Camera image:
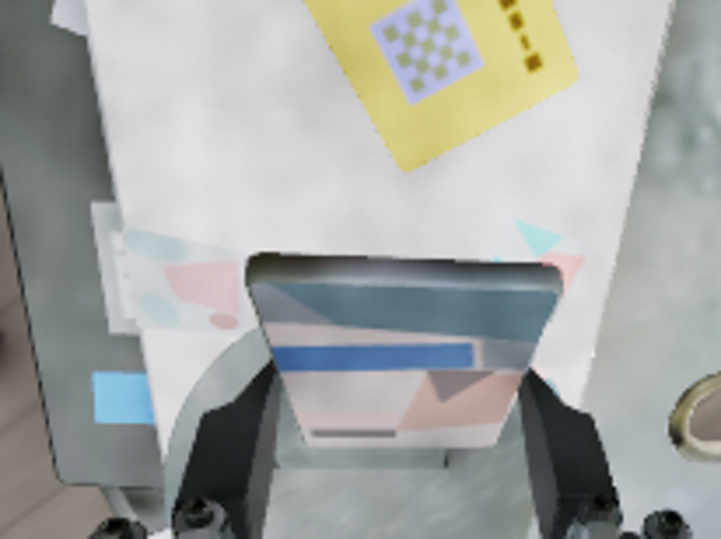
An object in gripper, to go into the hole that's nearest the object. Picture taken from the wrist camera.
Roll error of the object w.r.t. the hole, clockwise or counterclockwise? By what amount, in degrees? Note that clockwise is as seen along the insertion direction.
Counterclockwise, 0.6°

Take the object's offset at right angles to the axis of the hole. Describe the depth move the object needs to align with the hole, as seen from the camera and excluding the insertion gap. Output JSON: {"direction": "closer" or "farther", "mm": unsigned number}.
{"direction": "farther", "mm": 2.4}

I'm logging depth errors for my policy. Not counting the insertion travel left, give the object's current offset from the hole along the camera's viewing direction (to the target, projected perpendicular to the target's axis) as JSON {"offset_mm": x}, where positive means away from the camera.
{"offset_mm": -2.4}

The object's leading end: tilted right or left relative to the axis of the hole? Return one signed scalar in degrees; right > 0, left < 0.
-0.9

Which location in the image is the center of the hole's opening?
(359, 457)

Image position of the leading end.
(401, 438)

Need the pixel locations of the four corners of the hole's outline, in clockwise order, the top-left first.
(268, 447), (448, 447), (448, 467), (266, 468)

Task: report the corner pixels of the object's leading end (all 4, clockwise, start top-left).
(307, 429), (490, 429), (491, 447), (306, 448)

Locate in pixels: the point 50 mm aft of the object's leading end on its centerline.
(404, 382)

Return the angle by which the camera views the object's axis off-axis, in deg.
18.1°

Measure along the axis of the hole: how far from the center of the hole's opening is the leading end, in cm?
Can't tell exactly from this far: roughly 1.30 to 4.00 cm. A closer look would help.

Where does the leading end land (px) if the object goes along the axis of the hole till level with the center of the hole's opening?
(401, 459)

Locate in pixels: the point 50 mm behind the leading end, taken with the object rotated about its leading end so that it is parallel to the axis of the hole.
(400, 377)
